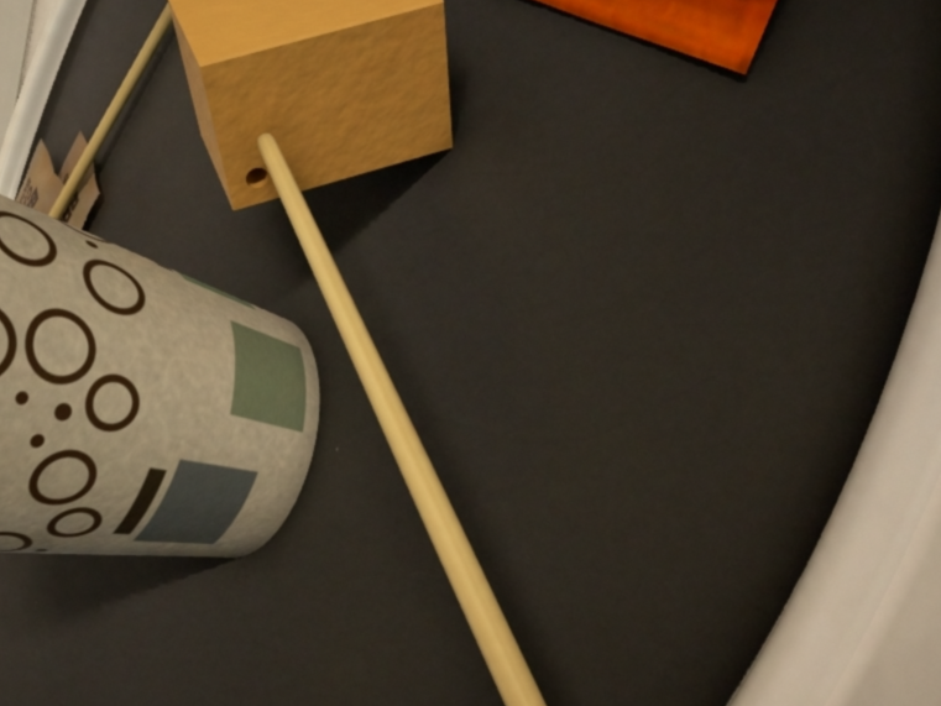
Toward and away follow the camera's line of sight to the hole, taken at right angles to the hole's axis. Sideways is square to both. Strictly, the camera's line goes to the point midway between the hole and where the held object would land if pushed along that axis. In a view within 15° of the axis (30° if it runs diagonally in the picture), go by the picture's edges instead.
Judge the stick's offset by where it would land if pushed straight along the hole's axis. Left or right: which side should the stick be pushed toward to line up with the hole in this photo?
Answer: left

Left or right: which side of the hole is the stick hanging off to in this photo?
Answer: right

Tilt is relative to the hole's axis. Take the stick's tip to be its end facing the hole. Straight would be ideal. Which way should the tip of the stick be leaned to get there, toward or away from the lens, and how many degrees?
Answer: Away from the lens, 10.0°

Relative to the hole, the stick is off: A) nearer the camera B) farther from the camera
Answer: A

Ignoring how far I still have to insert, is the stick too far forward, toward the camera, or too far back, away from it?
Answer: It's too far forward.

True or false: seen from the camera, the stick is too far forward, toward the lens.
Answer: True
